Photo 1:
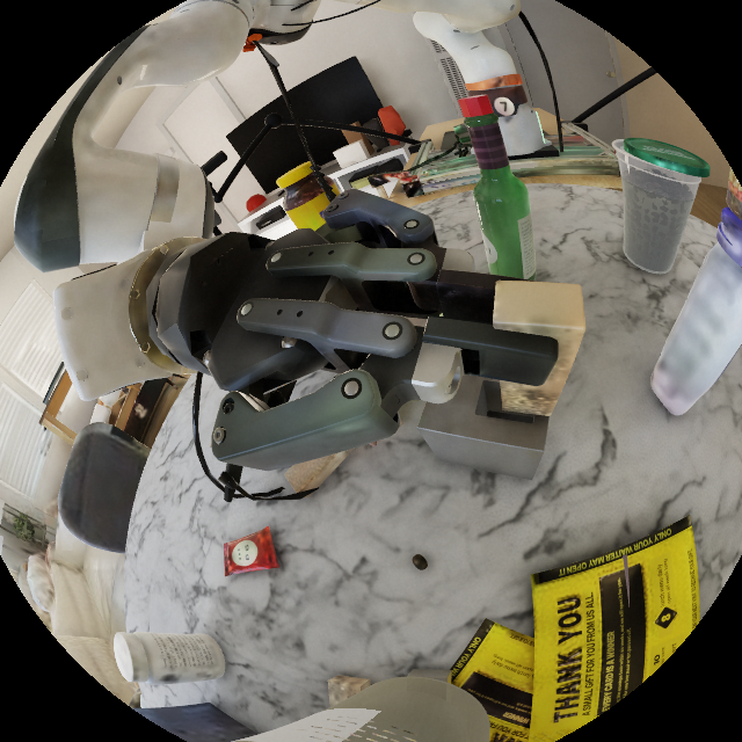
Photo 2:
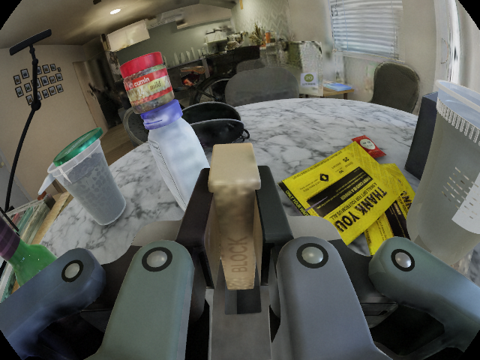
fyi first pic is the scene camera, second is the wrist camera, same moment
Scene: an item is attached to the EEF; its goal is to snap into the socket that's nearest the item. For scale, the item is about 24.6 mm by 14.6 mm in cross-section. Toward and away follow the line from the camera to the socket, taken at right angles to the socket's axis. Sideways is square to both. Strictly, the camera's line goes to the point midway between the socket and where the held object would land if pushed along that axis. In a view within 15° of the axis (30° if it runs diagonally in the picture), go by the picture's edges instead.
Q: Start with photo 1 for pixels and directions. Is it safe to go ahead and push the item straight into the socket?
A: No. Swing the item's top 9° to the far side, pivoting on its leading end. Shift the item 10.7 mm left. Then slide it straight in.
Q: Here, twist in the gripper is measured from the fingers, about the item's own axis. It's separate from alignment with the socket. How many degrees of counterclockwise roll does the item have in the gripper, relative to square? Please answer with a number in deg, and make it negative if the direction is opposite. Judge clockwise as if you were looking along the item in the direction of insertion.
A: +2
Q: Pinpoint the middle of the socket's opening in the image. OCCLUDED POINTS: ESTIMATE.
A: [507, 400]
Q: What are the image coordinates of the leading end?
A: [528, 399]
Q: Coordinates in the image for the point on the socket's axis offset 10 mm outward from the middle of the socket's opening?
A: [507, 391]
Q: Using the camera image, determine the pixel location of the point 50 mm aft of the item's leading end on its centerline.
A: [535, 349]
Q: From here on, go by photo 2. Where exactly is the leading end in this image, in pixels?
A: [239, 271]
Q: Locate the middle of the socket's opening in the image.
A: [242, 289]
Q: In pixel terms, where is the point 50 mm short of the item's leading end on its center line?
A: [236, 214]
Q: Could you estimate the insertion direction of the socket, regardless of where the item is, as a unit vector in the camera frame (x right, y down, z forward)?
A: [0.18, 0.77, 0.61]
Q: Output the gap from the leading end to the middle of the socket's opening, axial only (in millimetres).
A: 3.5 mm
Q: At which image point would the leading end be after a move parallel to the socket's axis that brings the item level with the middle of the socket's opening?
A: [240, 273]
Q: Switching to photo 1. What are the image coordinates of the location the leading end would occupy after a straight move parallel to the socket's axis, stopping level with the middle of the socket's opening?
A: [527, 402]
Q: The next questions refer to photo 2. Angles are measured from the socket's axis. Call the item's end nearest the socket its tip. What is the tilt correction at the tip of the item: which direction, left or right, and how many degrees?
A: Right, 9°
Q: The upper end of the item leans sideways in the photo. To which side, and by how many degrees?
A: Right, 9°
